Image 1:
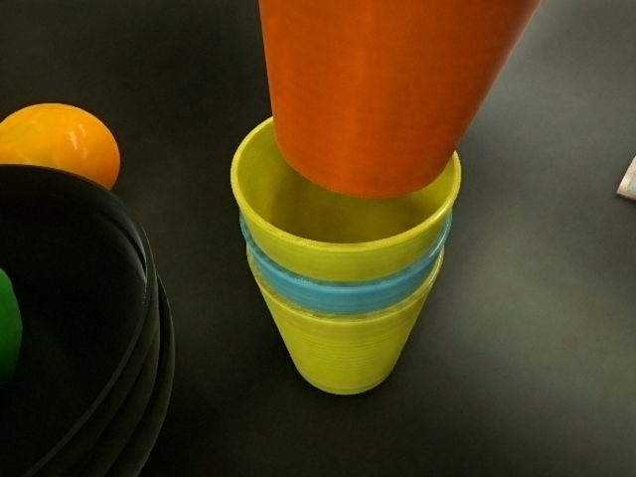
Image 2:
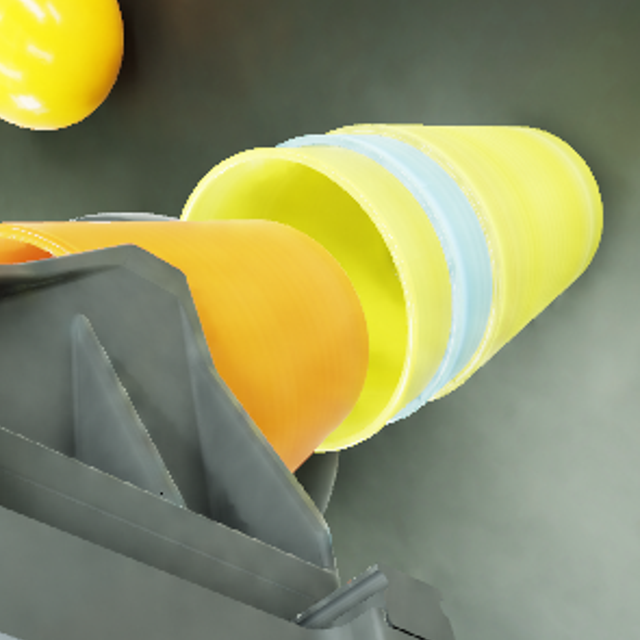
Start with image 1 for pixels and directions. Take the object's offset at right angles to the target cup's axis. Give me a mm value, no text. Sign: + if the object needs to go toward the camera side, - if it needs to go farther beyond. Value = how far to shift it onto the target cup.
-4
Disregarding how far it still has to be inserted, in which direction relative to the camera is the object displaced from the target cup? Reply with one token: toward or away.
toward
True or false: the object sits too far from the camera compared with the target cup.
False
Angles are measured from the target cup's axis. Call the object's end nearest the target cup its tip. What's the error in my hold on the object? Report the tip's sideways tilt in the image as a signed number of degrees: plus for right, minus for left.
-8°
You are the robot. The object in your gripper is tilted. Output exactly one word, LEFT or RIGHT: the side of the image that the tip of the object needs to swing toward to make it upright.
RIGHT
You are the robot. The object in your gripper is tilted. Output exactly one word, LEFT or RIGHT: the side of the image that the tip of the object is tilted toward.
LEFT
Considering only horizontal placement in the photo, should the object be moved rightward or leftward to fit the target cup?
It should be moved leftward.
